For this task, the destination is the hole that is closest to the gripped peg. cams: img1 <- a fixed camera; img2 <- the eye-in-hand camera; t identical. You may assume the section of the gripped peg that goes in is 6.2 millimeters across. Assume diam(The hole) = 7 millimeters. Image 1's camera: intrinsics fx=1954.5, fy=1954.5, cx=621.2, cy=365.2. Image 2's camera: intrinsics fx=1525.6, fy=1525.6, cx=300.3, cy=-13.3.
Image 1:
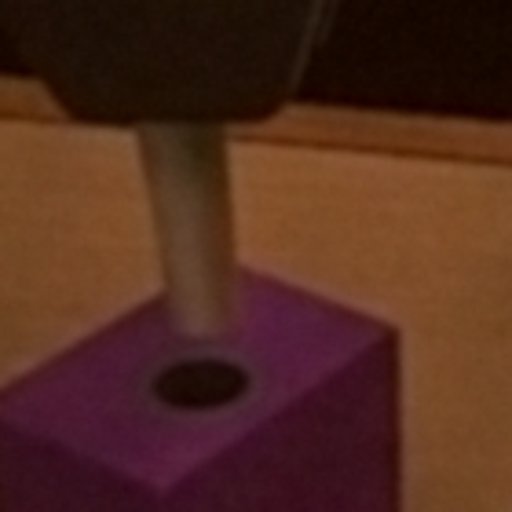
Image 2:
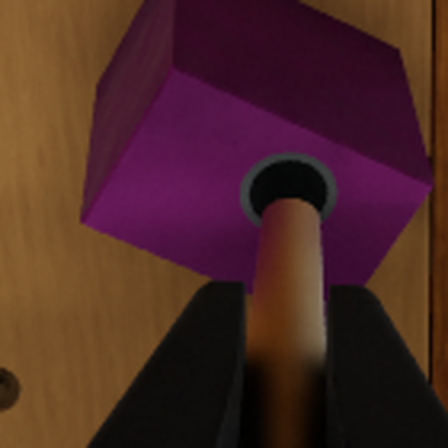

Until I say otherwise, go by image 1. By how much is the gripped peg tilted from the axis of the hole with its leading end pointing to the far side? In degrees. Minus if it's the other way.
-5
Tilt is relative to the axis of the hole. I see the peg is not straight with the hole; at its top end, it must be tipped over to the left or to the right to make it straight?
It must be tipped to the right.
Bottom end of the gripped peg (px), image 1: [206, 319]
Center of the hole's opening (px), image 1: [200, 384]
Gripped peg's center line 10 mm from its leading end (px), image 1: [189, 189]
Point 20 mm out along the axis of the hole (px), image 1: [181, 134]
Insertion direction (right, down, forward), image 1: [-0.05, 0.84, 0.54]
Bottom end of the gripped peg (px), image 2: [290, 221]
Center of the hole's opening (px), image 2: [288, 194]
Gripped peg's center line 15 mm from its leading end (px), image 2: [286, 344]
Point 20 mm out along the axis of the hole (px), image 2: [302, 336]
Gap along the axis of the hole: 0.55 cm
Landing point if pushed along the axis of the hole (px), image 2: [287, 187]
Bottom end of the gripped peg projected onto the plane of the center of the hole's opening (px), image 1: [211, 383]
